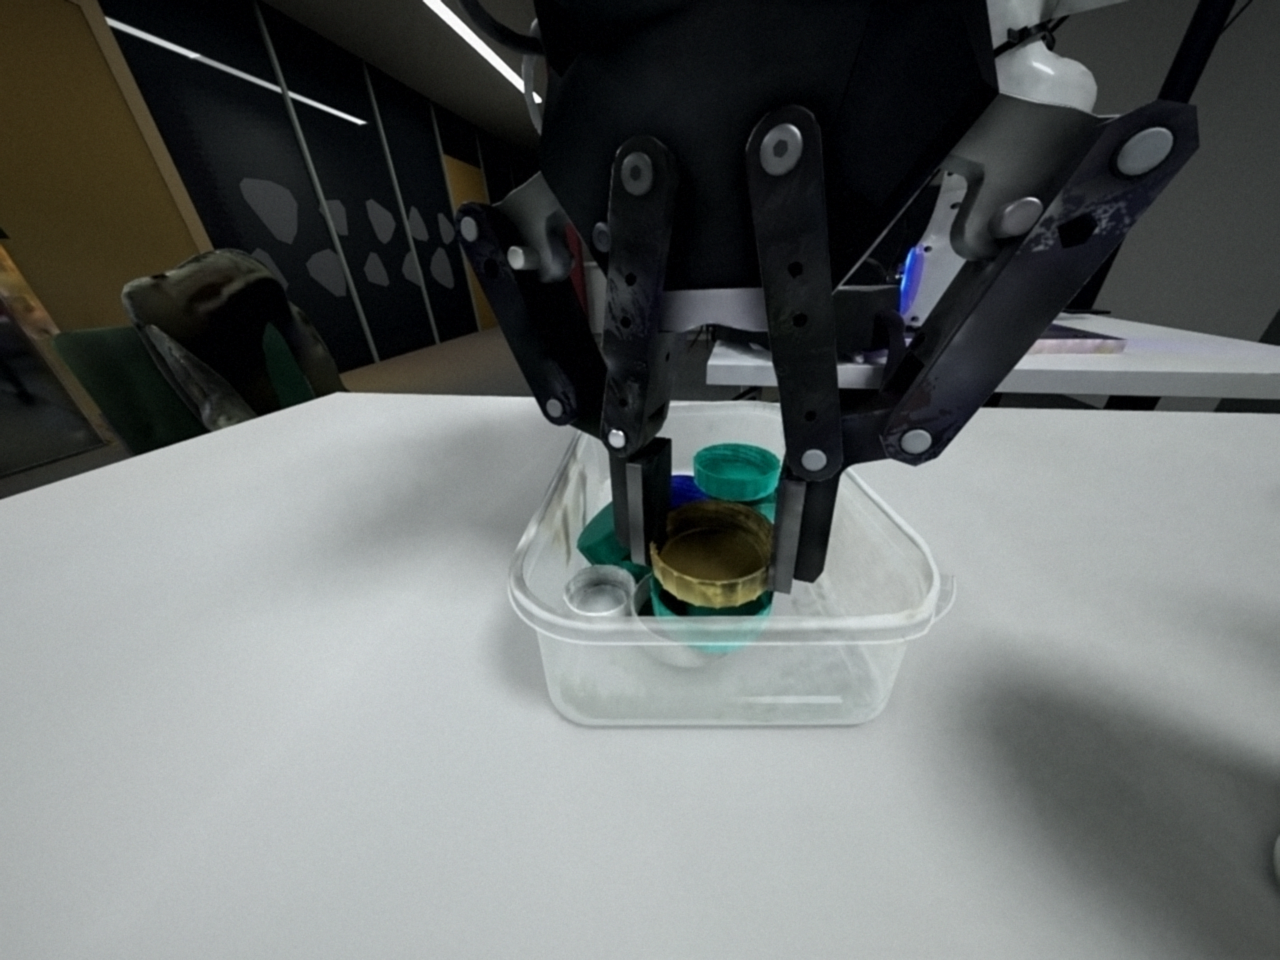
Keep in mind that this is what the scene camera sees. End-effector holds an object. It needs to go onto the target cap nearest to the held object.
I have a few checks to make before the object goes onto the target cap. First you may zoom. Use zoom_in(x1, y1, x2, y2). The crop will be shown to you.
zoom_in(630, 480, 870, 720)
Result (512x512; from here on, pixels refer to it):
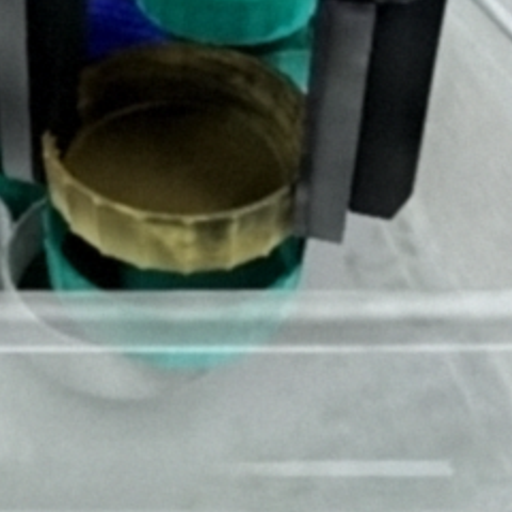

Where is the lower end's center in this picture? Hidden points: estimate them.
[176, 174]

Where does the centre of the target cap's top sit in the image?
[174, 215]

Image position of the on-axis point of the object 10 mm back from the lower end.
[176, 124]

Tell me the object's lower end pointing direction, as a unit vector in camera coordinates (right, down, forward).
[0.09, 0.85, 0.53]

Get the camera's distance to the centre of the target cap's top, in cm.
14.3 cm

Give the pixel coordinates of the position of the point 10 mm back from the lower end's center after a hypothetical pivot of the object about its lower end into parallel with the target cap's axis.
[178, 121]

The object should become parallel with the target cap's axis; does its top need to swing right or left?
right

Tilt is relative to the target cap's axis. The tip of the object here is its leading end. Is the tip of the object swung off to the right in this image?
Yes.

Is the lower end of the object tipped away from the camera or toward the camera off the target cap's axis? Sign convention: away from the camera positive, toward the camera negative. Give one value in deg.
5
